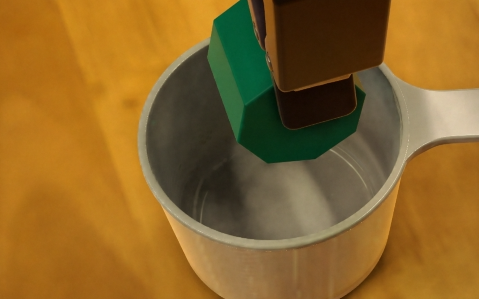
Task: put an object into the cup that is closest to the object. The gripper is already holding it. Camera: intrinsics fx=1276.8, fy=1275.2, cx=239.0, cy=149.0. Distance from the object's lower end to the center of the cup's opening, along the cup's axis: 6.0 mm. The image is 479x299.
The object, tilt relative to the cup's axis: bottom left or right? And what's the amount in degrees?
15 deg left

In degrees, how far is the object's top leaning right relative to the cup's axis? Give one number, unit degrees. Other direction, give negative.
15

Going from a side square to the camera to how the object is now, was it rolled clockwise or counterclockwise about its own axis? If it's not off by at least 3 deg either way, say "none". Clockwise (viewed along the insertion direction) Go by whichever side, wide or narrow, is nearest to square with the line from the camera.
Counterclockwise

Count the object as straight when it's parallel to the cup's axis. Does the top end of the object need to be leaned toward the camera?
Yes

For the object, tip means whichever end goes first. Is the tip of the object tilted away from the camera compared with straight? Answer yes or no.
no

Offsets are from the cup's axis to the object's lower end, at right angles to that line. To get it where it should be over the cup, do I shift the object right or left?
left

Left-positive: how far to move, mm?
1 mm

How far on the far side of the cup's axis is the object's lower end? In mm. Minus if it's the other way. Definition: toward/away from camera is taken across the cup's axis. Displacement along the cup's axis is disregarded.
-1
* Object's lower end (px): [274, 118]
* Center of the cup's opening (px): [273, 127]
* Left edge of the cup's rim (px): [145, 142]
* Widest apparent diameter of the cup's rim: 256 px
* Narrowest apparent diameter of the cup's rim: 211 px
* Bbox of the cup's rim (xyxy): [146, 27, 401, 239]
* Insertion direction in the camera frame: [0.09, 0.54, 0.83]
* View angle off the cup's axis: 34 deg
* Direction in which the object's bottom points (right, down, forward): [-0.15, 0.68, 0.71]
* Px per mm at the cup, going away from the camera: 2.6
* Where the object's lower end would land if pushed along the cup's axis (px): [275, 129]
